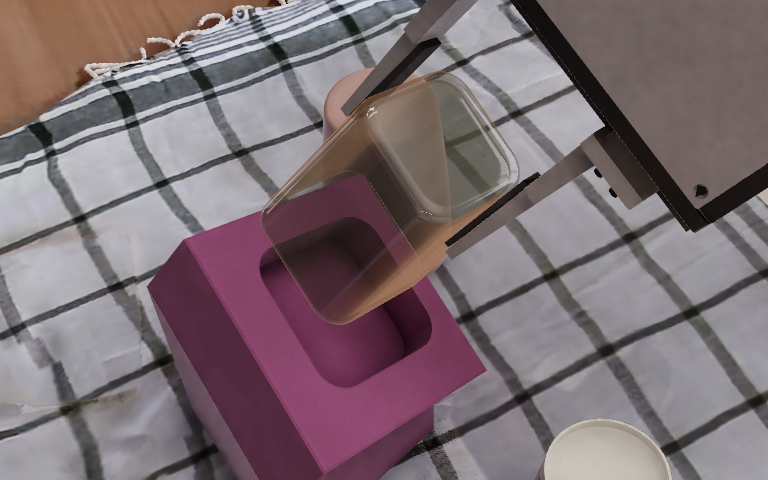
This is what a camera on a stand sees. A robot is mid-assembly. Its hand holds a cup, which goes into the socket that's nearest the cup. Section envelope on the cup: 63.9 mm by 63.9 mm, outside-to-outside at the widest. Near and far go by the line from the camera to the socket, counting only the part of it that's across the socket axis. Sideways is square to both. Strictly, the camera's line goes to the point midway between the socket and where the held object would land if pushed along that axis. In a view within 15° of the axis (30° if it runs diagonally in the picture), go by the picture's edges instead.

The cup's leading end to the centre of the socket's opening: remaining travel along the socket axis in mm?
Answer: 4 mm

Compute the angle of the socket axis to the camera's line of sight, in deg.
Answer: 39.4

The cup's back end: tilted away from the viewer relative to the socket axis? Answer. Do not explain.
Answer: no

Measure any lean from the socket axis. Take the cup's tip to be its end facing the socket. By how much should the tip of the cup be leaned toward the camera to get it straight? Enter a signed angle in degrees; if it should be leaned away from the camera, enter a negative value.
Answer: 6.0°

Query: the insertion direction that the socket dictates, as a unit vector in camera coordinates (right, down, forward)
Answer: [-0.51, 0.46, 0.73]

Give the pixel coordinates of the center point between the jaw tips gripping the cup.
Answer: (406, 177)

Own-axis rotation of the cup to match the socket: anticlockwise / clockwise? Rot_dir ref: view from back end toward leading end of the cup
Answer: clockwise

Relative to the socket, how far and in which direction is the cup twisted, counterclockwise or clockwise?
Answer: It's twisted 1.7° counterclockwise.

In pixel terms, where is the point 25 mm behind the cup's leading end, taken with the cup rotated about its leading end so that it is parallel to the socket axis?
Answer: (371, 216)

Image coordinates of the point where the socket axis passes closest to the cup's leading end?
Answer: (353, 294)

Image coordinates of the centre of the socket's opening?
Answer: (348, 297)

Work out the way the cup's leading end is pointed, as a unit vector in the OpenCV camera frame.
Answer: [-0.44, 0.41, 0.80]

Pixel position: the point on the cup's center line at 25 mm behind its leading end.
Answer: (367, 219)

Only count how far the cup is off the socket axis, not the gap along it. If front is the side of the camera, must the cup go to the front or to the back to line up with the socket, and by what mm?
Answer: To the front, 16 mm.

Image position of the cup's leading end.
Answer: (343, 243)

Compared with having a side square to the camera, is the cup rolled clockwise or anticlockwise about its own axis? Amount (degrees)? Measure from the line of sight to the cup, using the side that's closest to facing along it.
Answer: 15.0° clockwise

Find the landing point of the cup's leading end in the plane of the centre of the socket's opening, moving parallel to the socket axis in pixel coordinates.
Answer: (339, 247)
